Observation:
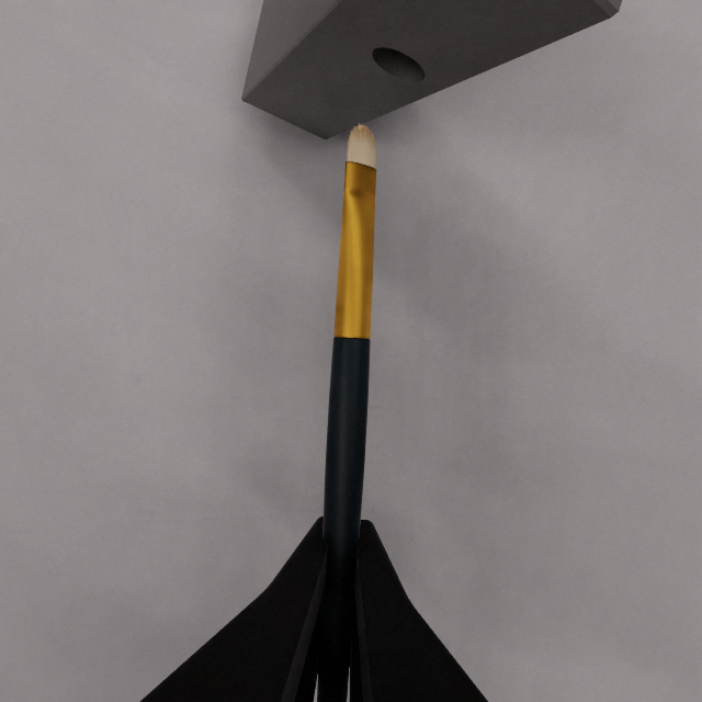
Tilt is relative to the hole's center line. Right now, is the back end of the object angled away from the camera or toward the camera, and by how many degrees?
Toward the camera, 5 degrees
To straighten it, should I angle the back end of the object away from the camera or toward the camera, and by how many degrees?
Away from the camera, 5 degrees
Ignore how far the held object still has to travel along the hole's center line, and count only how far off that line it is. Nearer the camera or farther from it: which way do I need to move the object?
Nearer the camera.
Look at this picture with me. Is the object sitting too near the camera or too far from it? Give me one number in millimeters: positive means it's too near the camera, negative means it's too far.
-2.2 mm
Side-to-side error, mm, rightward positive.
-3.7 mm
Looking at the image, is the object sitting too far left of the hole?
Yes
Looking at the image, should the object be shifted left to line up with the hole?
No
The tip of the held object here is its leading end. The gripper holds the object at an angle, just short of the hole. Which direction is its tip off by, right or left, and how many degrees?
Left, 12 degrees
